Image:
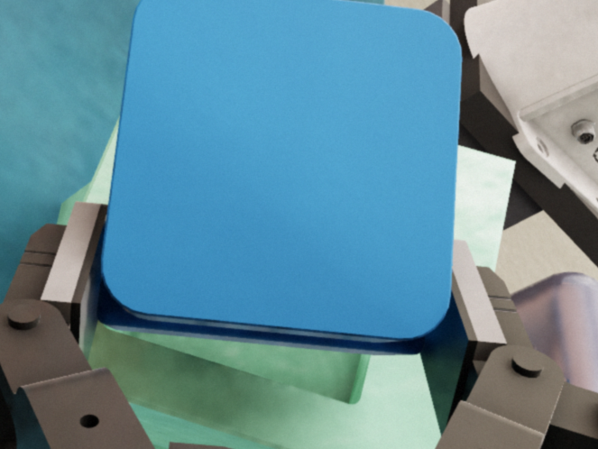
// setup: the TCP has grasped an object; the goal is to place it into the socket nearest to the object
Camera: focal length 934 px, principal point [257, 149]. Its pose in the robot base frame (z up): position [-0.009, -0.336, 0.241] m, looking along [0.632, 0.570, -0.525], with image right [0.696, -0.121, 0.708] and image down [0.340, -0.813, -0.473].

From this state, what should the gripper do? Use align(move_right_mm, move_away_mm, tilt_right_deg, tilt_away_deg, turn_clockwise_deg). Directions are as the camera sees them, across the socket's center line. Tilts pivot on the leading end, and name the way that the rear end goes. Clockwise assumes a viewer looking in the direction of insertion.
align(2.8, -0.6, -4, 15, 12)
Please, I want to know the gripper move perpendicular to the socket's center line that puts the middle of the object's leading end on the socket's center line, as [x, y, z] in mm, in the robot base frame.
[2.0, -1.3, 1.6]
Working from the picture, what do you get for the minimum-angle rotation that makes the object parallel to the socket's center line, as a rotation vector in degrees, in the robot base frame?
[-11, -1, -11]
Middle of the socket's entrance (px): [265, 245]
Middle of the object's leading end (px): [260, 206]
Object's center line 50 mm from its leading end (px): [283, 165]
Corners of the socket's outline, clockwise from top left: [186, 107], [415, 173], [358, 406], [100, 326]
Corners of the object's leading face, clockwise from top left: [142, 63], [399, 93], [383, 356], [108, 329]
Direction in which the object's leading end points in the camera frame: [-0.09, 0.22, 0.97]
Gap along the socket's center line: 23.1 mm
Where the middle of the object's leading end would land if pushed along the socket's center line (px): [255, 242]
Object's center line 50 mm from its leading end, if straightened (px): [272, 101]
